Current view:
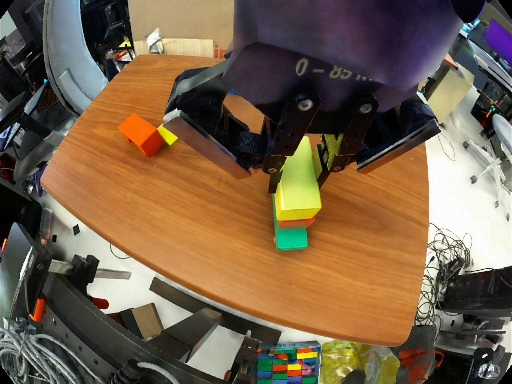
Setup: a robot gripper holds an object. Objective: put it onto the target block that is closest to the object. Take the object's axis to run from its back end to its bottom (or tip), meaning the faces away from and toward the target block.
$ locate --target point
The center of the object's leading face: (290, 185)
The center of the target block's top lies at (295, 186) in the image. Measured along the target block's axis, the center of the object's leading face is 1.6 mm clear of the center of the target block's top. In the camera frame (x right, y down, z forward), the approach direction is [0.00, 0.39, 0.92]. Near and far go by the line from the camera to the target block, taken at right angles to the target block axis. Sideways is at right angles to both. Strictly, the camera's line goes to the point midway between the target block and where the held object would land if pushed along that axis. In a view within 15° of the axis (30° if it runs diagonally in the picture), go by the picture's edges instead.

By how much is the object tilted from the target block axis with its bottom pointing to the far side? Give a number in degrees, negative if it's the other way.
1
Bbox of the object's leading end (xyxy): [270, 154, 312, 221]
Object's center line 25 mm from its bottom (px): (295, 171)
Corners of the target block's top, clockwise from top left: (275, 156), (306, 156), (316, 219), (281, 221)
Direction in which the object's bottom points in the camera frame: [0.00, 0.38, 0.93]
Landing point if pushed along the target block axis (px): (290, 186)
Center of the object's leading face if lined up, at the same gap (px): (295, 185)
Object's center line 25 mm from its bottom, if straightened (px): (295, 171)
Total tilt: 1°
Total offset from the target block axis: 5 mm
